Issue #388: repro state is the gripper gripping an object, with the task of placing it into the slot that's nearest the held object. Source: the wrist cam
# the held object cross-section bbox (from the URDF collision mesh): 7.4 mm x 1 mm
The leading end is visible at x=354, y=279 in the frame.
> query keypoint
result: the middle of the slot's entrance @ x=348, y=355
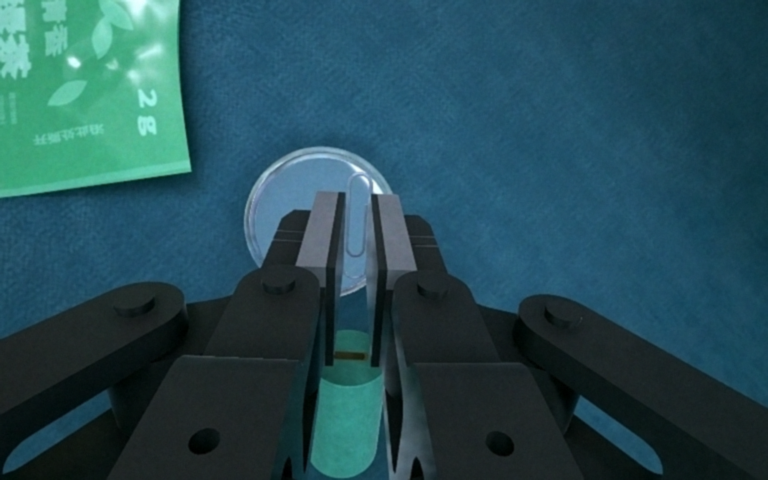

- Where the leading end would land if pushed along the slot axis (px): x=348, y=354
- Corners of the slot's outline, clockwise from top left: x=333, y=351, x=364, y=353, x=364, y=360, x=332, y=358
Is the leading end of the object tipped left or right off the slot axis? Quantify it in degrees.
Right, 1.6°
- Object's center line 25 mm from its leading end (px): x=358, y=183
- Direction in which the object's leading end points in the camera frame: [-0.06, 0.97, 0.25]
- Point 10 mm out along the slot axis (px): x=350, y=328
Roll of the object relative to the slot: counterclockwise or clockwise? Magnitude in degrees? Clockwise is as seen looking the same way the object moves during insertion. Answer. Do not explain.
Counterclockwise, 3.5°
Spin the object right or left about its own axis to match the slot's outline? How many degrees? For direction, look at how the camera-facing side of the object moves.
Left, 3.5°
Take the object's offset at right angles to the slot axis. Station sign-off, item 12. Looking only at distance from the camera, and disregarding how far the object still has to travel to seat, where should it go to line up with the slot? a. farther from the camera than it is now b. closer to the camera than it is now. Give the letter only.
b
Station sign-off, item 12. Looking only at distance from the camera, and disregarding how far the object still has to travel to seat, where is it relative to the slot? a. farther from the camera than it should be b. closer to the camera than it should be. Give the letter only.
a
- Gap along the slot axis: 26.0 mm
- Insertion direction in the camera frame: [-0.09, 0.87, 0.48]
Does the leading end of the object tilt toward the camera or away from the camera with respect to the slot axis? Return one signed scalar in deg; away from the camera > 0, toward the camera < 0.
-14.1
